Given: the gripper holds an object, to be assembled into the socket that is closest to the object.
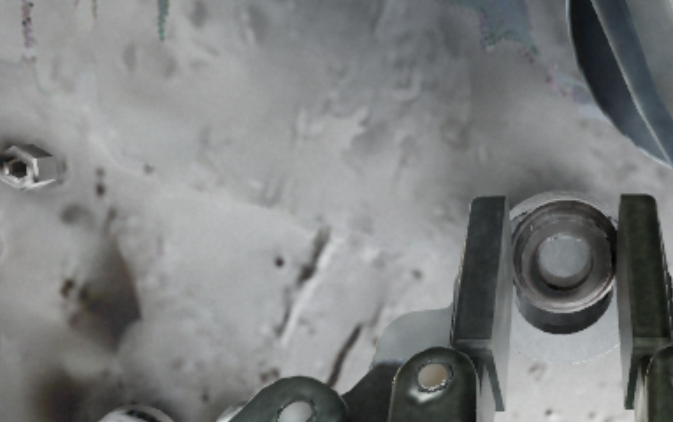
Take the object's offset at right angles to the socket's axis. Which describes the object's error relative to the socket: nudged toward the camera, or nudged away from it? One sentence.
It's nudged toward the camera.

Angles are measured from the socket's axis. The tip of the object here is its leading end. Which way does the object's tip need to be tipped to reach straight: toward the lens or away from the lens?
Toward the lens, by 4.7°.

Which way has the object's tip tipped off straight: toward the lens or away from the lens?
Away from the lens, by 4.7°.
